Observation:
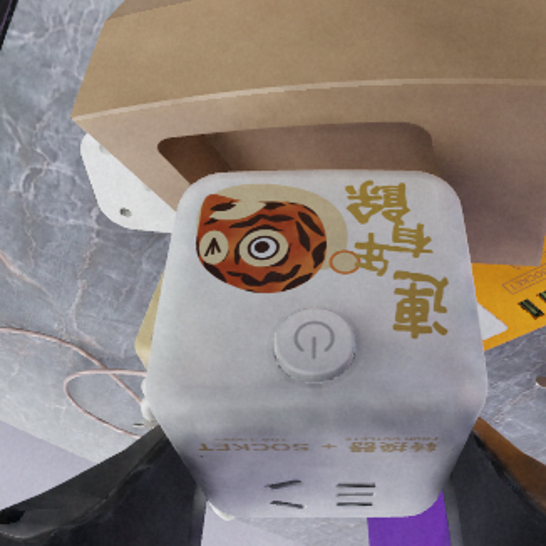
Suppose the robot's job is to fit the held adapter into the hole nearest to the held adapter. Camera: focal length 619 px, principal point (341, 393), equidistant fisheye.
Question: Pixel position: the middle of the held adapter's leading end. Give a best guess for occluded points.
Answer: (321, 249)

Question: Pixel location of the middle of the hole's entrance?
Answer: (317, 195)

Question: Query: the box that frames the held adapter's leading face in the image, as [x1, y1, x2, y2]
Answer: [201, 166, 437, 314]

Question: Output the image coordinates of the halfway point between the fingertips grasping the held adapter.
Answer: (321, 390)

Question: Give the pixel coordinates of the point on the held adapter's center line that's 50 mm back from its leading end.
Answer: (319, 446)

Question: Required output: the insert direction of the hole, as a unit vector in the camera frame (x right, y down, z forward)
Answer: [0.11, -0.98, 0.15]

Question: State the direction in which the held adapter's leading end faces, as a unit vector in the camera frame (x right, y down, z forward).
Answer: [-0.01, -0.89, 0.45]

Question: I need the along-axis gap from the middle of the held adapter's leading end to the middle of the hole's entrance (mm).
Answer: 15 mm

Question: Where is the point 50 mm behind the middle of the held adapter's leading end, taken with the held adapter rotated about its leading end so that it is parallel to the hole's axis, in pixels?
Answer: (296, 460)

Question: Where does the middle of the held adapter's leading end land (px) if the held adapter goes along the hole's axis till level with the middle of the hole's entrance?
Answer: (328, 194)

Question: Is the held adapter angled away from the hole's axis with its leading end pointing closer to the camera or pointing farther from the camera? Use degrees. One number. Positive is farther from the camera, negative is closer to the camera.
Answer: 18.8

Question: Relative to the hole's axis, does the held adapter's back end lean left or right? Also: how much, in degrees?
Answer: right, 4.6 degrees

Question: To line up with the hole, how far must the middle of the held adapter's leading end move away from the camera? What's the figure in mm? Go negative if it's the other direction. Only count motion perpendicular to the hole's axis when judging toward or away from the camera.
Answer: 1

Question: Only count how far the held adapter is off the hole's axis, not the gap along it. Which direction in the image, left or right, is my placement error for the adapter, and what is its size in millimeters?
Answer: Right, 3 mm

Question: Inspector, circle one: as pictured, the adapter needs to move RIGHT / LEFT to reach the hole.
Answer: Left

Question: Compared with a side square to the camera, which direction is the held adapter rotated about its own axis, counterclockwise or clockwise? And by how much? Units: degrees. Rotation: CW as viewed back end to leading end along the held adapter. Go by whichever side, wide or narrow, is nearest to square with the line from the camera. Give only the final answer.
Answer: counterclockwise, 1.7 degrees

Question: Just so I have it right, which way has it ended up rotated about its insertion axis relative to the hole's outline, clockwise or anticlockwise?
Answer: Clockwise

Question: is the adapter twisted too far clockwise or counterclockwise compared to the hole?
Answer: clockwise
